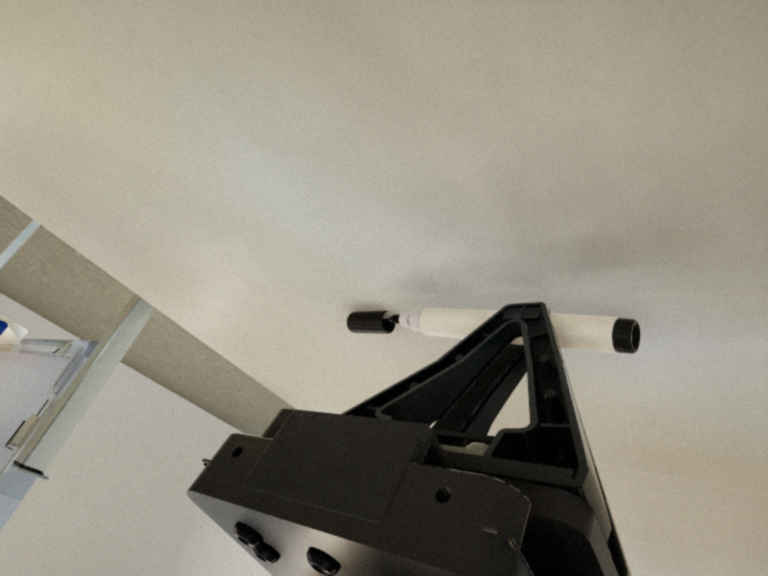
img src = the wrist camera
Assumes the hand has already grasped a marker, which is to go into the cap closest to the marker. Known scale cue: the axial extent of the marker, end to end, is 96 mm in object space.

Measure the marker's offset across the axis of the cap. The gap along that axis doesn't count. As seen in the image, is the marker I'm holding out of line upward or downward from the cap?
upward
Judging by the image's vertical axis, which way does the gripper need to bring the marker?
Down
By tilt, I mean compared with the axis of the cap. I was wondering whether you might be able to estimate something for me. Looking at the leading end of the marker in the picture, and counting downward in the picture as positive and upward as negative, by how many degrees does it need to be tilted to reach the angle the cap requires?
+4°
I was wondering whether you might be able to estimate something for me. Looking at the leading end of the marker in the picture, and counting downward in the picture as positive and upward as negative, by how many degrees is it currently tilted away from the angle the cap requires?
-4°
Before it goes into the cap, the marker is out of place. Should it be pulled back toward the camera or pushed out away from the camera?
Pushed out
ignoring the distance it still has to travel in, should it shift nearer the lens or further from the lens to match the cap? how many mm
further from the lens, 12.0 mm
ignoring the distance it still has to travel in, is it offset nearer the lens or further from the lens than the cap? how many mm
nearer the lens, 12.0 mm
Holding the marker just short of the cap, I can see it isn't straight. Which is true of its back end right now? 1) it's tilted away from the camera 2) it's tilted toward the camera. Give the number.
2
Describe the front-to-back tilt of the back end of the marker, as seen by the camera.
Leaning toward the camera
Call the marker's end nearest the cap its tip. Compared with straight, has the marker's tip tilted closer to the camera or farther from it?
Farther from the camera.
